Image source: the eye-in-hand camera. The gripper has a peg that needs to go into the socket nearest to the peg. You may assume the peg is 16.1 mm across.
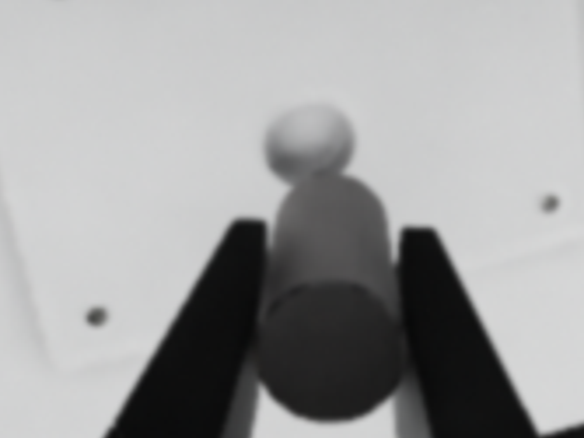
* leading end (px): [331, 227]
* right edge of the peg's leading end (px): [388, 226]
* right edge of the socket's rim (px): [355, 140]
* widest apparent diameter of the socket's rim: 94 px
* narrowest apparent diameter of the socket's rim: 87 px
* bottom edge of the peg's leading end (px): [331, 281]
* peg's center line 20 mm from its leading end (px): [331, 270]
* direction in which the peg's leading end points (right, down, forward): [0.01, -0.27, 0.96]
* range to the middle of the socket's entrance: 23.4 cm
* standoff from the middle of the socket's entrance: 55 mm
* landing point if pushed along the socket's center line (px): [258, 122]

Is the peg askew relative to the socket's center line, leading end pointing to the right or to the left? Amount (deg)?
right, 14 deg

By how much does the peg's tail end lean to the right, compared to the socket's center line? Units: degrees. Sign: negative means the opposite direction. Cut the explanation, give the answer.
-14

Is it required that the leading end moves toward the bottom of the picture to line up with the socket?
yes

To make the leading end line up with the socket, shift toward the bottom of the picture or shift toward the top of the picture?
down

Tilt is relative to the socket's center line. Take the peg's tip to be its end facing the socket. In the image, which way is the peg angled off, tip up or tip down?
Tip down
